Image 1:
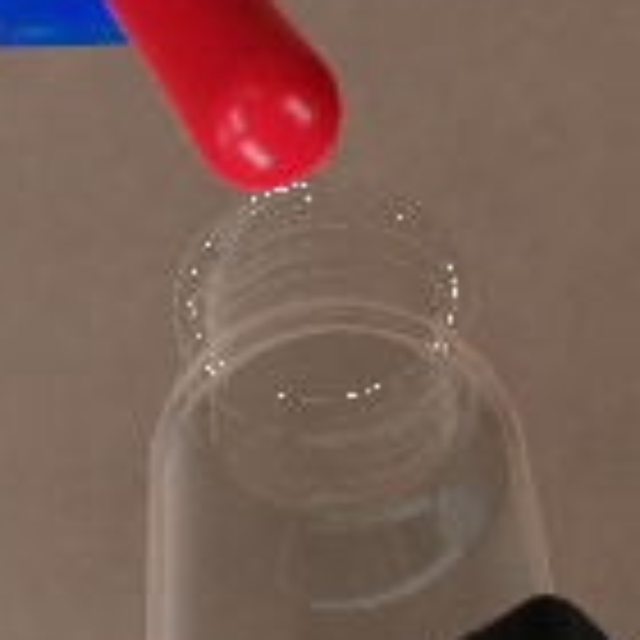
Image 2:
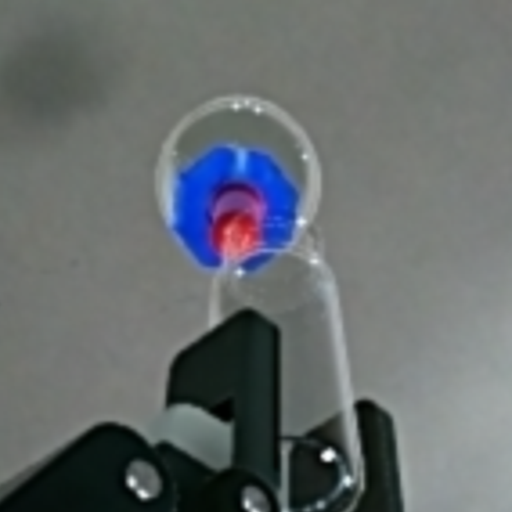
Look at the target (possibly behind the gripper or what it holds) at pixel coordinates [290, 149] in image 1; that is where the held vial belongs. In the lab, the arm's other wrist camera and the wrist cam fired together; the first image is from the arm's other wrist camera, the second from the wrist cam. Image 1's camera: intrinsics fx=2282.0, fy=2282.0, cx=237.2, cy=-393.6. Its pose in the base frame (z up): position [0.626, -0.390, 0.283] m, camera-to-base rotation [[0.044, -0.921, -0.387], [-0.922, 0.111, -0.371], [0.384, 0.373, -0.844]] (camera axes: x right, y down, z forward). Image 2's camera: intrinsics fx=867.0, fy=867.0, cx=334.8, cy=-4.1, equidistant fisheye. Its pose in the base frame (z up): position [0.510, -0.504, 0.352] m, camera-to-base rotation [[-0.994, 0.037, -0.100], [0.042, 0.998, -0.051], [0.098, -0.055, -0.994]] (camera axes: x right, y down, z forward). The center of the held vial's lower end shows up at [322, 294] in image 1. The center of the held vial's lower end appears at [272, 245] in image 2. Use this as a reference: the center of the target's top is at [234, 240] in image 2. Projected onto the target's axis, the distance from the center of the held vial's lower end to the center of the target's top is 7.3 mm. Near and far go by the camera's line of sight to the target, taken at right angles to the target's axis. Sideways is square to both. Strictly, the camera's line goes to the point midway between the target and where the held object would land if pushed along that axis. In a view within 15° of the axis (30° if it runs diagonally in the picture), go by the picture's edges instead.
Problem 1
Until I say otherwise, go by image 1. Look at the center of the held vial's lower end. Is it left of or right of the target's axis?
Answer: Left
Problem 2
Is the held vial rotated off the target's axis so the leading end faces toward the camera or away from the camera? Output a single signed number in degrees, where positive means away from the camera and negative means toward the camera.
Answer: 12
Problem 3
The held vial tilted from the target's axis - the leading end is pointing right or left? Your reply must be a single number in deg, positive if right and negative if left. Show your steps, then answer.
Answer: Leading end at [322, 294]
30 mm back along its center line: [348, 586]
If it were straight, that would be at [506, 572]
The difference has a component of 137.3 px left
At about 15.12 px/mm, that's 137.3 / 15.12 = 9.1 mm
Its back end leans asin(9.1 / 30) = 18° that way, so its leading end points right
=> 18
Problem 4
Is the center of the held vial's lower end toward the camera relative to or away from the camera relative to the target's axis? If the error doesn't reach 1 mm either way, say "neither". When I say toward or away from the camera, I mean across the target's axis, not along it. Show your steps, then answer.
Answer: Image 1: leading end at [322, 294], target at [290, 149]
Image 2: leading end at [272, 245], target at [234, 240]
Let g be the gap along the axis, d the offset away from image 1's camera, and s the offset to the right in image 1
s ≈ -4.4 mm
In image 1 it looks 10.5 mm out along the axis: 0.69 g + 0.73 d + 0.01 s = 10.5
In image 2 it looks 0.5 mm out along the axis: 0.22 g - 0.59 d - 0.77 s = 0.5
Solving: g = 7.2 mm, d = 7.6 mm
=> Away
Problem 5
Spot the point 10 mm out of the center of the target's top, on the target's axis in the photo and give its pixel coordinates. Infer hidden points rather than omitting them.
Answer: [343, 224]
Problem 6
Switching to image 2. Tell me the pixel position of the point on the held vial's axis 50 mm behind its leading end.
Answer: [278, 395]
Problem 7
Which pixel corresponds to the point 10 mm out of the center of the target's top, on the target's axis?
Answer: [234, 249]
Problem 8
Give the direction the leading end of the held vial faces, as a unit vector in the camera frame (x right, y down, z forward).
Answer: [-0.08, -0.31, 0.95]
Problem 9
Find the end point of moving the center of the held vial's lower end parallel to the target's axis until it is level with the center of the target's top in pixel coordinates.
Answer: [271, 238]
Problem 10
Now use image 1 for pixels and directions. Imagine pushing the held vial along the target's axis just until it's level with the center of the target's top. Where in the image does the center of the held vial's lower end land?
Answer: [285, 238]
